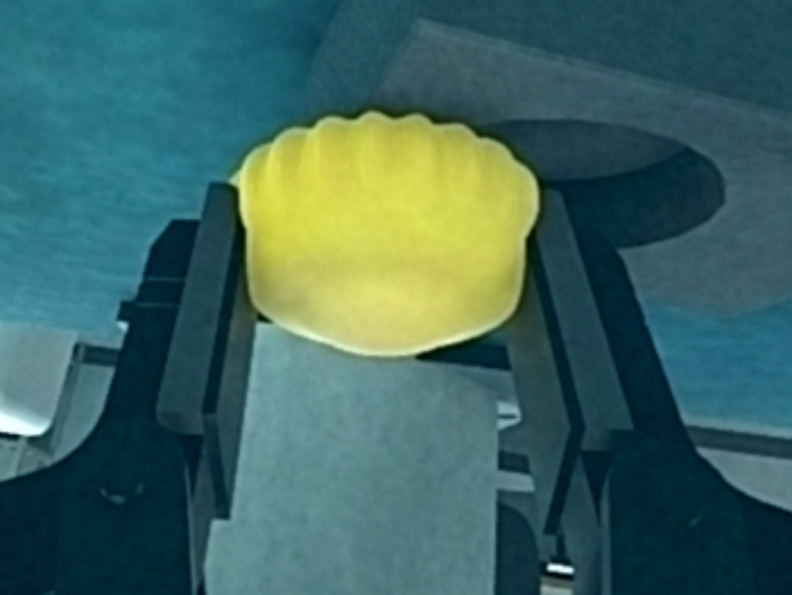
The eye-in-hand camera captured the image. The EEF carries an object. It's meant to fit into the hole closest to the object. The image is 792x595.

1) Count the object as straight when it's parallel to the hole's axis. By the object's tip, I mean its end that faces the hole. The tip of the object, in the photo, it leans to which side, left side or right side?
left
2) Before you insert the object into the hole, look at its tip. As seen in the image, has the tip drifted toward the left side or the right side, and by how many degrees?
The left side, 6 degrees
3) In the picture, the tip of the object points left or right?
left
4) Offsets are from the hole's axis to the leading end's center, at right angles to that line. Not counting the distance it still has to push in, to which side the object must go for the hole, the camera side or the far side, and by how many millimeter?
To the far side, 5 mm.
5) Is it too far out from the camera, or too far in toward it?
Too far in toward the camera, 5 mm.
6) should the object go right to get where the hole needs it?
yes
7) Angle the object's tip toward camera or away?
toward
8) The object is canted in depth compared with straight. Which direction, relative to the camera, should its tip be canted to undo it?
Toward the camera
